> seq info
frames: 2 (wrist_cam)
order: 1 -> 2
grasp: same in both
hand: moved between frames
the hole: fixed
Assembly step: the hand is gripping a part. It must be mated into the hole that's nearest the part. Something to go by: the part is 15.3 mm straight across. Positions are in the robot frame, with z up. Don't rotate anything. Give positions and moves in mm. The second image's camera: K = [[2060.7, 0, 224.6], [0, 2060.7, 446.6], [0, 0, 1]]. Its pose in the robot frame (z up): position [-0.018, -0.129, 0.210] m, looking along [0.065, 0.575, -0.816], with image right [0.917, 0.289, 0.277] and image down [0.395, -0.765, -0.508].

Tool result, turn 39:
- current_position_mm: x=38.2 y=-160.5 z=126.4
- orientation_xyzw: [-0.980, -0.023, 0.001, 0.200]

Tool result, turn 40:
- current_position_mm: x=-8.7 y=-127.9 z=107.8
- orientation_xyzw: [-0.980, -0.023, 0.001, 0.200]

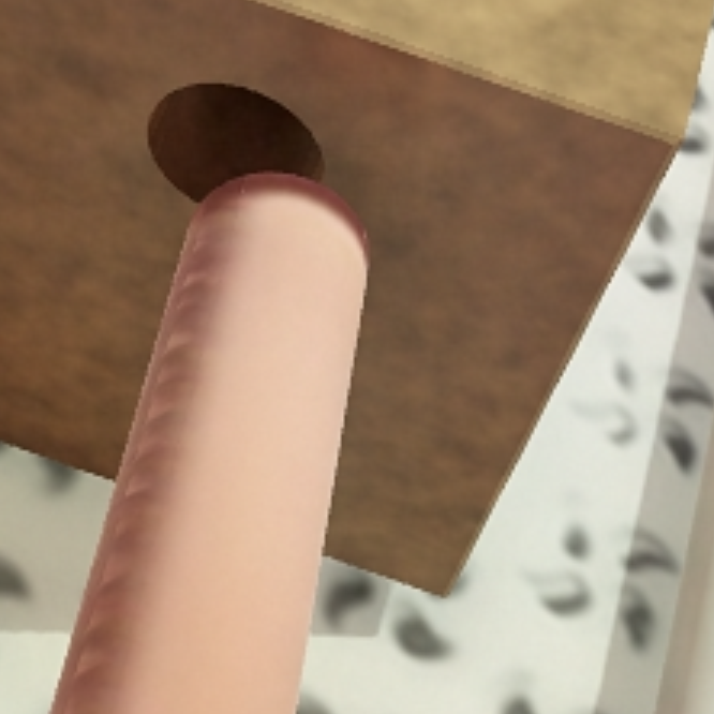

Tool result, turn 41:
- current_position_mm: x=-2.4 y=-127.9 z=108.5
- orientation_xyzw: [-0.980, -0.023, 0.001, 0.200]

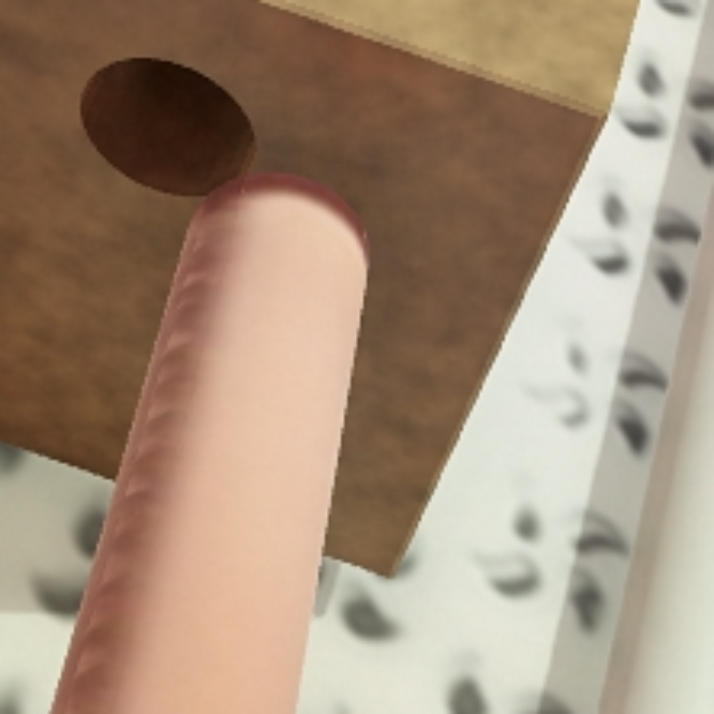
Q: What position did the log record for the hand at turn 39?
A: x=38.2 y=-160.5 z=126.4

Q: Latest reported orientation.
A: [-0.980, -0.023, 0.001, 0.200]
